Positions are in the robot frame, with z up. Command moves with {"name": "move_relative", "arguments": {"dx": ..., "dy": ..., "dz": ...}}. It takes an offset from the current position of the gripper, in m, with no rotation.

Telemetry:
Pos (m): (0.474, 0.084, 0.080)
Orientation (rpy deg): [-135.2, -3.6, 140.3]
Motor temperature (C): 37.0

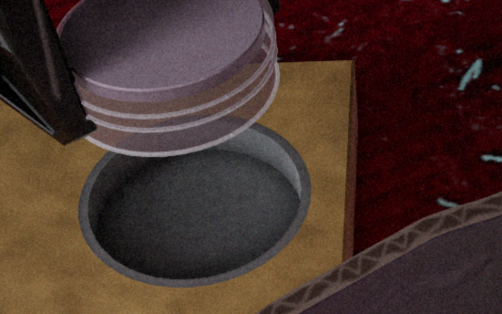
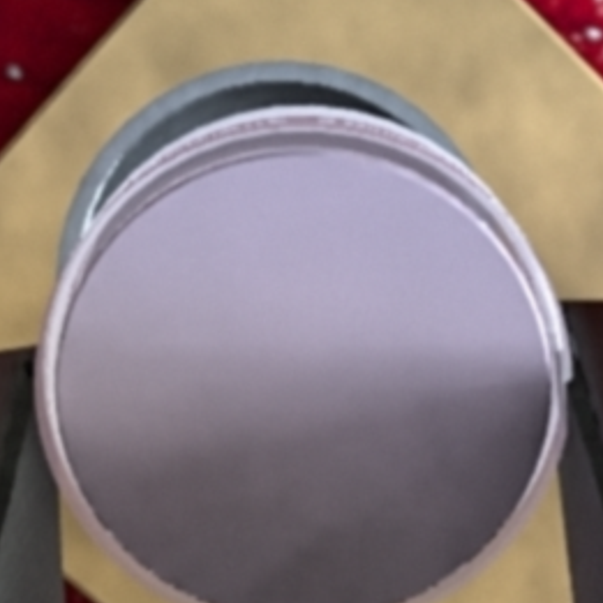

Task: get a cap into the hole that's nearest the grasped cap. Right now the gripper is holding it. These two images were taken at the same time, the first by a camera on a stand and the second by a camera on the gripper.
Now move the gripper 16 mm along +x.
{"name": "move_relative", "arguments": {"dx": 0.016, "dy": 0.000, "dz": 0.000}}
